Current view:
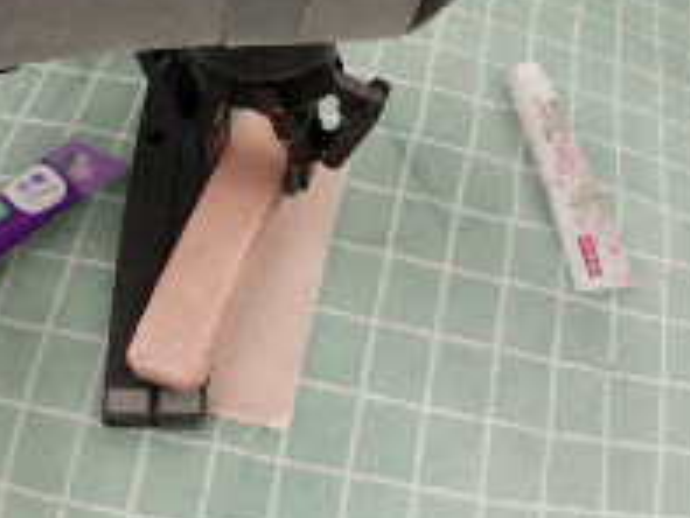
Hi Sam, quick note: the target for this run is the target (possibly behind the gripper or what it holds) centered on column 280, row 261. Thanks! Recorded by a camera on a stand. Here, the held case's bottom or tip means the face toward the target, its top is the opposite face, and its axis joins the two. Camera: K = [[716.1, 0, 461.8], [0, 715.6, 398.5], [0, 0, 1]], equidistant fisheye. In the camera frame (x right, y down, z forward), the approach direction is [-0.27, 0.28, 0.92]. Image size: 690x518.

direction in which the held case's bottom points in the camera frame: [-0.24, 0.27, 0.93]
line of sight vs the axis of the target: 27 degrees
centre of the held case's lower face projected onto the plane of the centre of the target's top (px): [228, 248]
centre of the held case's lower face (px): [227, 234]
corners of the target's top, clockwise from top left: [278, 124], [352, 139], [288, 432], [199, 414]
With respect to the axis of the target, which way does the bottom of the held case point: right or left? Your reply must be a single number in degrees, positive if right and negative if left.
2
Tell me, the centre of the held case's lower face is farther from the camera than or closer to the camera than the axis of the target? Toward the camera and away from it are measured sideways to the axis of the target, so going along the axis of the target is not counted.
farther
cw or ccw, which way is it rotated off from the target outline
cw
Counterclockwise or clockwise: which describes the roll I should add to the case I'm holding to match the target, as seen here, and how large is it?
Counterclockwise, 9°.
